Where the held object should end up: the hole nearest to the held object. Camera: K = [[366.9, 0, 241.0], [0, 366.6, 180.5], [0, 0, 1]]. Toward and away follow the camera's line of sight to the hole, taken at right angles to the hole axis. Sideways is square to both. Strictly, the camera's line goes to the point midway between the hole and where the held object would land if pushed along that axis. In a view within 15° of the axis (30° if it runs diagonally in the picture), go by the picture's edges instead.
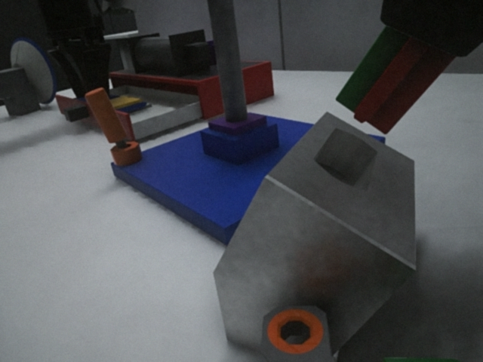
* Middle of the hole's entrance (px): (349, 155)
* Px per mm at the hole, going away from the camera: 0.9
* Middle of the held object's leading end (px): (376, 94)
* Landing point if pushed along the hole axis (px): (341, 148)
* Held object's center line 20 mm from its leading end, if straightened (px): (411, 39)
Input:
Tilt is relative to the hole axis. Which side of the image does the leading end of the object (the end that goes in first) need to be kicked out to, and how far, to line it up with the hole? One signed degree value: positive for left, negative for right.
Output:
-5°
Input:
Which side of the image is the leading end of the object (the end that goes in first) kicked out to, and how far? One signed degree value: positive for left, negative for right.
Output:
5°
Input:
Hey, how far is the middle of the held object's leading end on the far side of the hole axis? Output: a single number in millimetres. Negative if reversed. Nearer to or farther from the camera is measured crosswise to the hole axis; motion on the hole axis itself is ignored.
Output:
2
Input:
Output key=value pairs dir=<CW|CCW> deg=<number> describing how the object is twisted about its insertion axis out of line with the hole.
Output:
dir=CW deg=2
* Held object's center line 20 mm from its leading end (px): (415, 44)
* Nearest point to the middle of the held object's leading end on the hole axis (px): (385, 100)
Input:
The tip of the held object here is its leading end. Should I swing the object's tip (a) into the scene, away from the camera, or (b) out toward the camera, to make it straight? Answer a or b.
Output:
b
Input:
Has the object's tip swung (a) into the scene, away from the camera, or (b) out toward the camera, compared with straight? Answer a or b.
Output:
a
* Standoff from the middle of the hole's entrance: 23 mm
